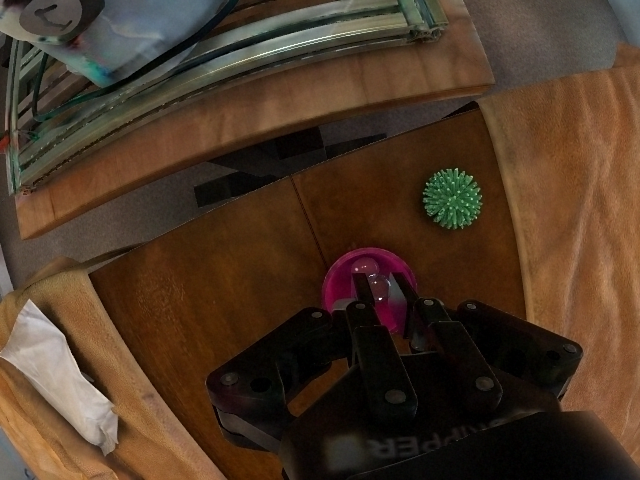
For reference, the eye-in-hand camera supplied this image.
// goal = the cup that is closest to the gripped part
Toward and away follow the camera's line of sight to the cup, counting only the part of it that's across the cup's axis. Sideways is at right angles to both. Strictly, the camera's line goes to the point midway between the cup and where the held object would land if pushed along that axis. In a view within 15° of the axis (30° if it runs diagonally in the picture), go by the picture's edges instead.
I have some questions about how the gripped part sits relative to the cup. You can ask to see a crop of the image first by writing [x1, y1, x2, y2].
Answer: [290, 150, 510, 370]
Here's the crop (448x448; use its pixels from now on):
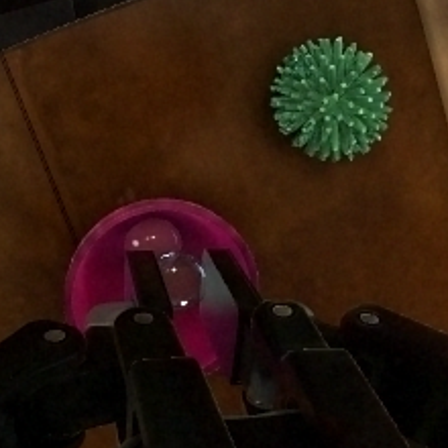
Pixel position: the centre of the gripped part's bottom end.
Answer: [174, 276]
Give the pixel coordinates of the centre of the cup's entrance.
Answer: [163, 300]
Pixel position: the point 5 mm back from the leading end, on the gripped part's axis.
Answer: [177, 285]
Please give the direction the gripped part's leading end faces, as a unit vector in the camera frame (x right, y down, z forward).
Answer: [-0.01, -0.34, 0.94]
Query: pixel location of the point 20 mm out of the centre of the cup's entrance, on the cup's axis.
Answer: [172, 324]
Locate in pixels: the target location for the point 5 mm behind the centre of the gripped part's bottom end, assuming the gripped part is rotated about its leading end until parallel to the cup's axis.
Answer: [176, 281]
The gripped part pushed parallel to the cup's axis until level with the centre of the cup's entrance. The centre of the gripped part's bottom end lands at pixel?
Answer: [170, 269]
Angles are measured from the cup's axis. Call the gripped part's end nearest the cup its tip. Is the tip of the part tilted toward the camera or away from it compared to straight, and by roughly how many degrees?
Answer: Toward the camera, 12°
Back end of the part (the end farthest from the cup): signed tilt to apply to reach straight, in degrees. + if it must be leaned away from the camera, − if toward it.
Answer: -12°
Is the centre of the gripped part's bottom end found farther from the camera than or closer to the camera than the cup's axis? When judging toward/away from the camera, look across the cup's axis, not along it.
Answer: closer
